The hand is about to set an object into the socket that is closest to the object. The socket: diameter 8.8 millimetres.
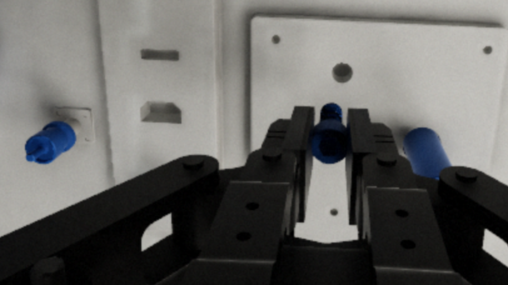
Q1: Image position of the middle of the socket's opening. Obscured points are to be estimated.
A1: (342, 73)

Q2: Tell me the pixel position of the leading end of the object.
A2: (331, 112)

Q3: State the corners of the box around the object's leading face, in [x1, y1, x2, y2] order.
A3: [320, 102, 342, 122]

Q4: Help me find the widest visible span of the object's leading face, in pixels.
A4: 22 px

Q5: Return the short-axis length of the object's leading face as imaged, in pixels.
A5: 20 px

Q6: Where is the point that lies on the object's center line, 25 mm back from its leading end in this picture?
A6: (329, 142)

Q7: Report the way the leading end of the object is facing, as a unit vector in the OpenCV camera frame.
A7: [0.04, -0.29, 0.96]

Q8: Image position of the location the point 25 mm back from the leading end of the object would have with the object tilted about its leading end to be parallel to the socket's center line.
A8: (330, 140)

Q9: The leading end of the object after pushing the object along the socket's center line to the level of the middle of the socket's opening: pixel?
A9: (331, 89)

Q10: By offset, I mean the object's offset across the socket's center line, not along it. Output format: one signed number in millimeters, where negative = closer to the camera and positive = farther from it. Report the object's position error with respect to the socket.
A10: 7.4

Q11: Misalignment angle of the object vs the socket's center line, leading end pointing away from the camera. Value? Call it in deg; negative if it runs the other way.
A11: -1

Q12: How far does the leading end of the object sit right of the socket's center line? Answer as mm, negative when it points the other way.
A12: -4.5
